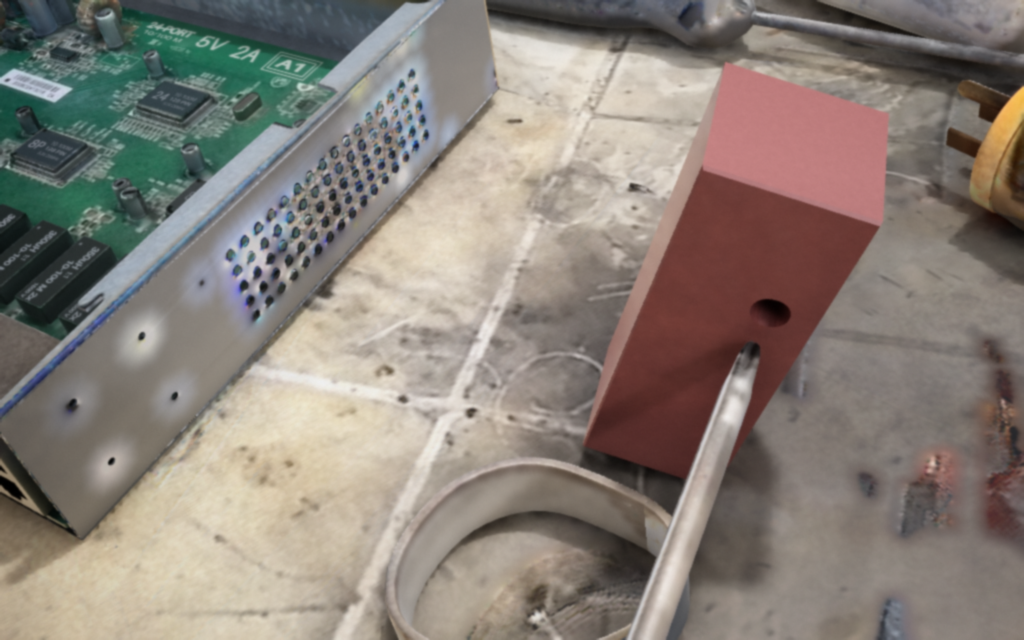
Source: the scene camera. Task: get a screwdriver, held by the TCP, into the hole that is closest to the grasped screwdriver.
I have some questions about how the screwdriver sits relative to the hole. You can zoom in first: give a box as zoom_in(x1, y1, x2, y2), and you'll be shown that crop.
zoom_in(680, 260, 900, 480)
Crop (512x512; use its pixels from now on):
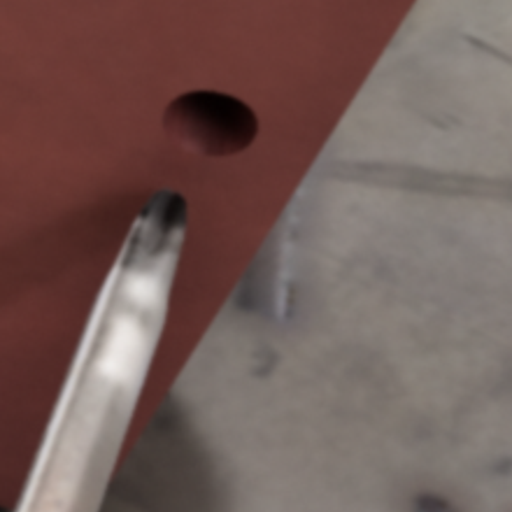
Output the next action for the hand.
Tilt the screwdriver's tail end 8° right and 4° away from the camera, pivoting on its leading end. Shift the screwdriver 2.0 mm right and 7.1 mm towards the camera. Then slide it straight in.
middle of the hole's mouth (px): x=209, y=123
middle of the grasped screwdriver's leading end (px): x=172, y=193
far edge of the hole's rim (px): x=204, y=155
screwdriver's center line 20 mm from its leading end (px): x=103, y=378
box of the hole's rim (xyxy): [162, 90, 257, 156]
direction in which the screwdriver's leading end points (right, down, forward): [0.39, -0.65, 0.65]
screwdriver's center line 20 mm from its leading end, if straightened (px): x=141, y=399
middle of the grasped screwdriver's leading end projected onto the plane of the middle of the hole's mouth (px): x=174, y=182
